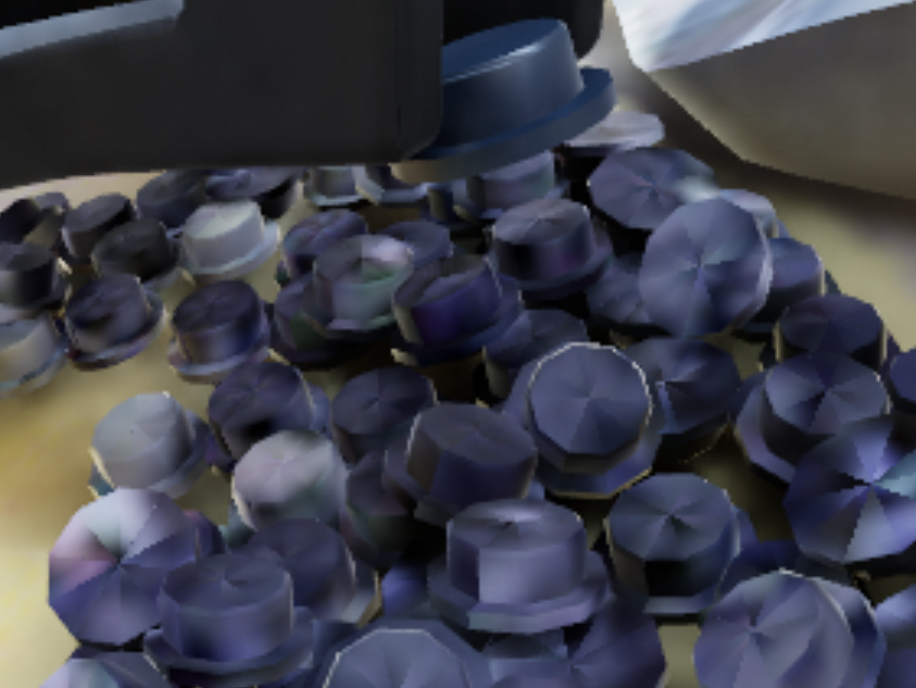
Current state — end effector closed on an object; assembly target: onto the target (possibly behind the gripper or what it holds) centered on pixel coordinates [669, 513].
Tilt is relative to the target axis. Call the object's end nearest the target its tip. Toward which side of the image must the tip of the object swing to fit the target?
Left

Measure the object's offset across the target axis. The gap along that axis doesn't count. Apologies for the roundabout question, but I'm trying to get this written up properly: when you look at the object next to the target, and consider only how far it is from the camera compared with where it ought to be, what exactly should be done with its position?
Move it farther from the camera

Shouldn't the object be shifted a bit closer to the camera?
No

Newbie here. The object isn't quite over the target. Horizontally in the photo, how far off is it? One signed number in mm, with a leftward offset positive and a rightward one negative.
+6.3 mm

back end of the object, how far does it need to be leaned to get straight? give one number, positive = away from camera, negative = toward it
-10°
